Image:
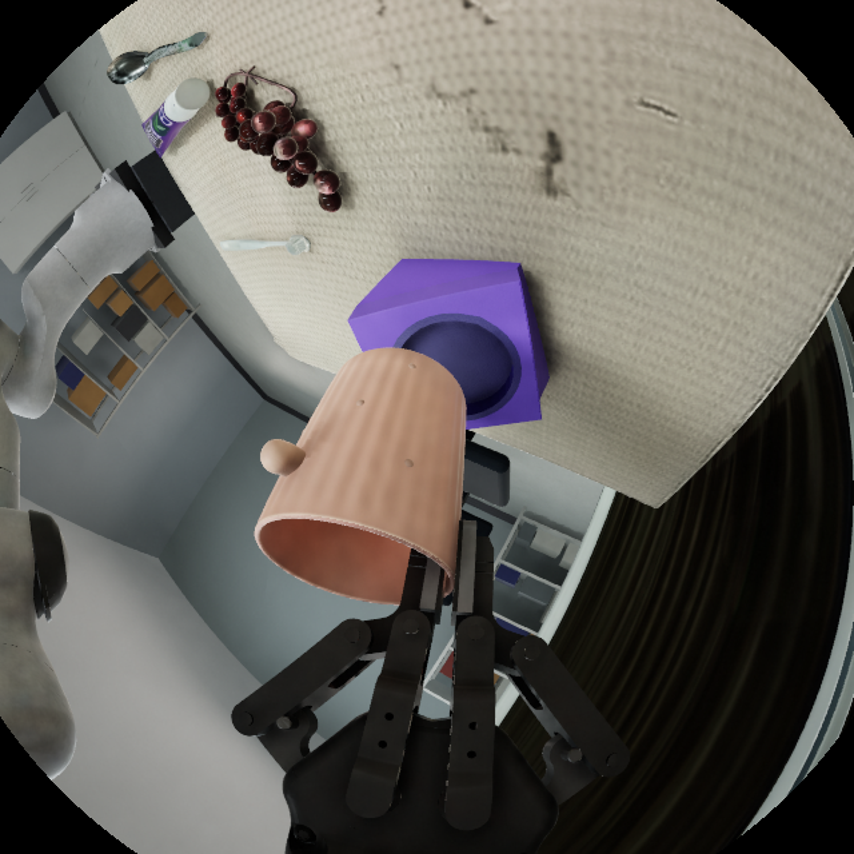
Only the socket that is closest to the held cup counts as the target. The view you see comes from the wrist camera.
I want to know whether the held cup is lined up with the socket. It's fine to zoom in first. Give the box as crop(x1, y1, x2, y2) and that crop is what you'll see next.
crop(180, 230, 680, 730)
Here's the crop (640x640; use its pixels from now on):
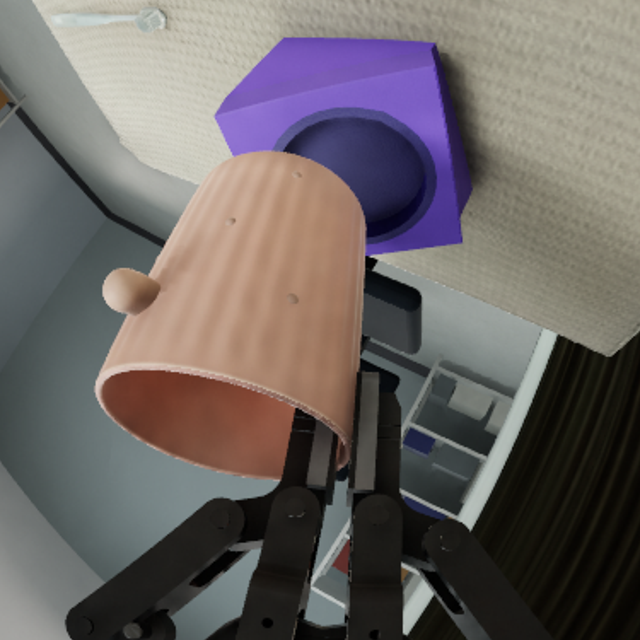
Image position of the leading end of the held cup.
(278, 223)
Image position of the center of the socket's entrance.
(350, 183)
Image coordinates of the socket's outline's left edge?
(275, 169)
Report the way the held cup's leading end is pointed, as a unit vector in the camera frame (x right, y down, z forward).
[0.13, -0.69, 0.71]
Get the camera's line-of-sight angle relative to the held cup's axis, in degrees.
42
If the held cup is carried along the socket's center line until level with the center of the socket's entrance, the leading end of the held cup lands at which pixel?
(297, 156)
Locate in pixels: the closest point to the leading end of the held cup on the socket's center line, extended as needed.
(343, 252)
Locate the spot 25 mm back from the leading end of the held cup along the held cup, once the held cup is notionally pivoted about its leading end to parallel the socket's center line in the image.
(267, 265)
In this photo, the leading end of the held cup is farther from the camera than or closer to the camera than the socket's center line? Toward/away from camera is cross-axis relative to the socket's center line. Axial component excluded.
closer
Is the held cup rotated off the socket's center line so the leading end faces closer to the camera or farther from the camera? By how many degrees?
1° farther
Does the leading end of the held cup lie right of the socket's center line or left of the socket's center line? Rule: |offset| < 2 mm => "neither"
left
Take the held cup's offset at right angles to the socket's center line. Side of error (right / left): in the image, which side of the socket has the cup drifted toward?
Left
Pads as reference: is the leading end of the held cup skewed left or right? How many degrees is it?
0°
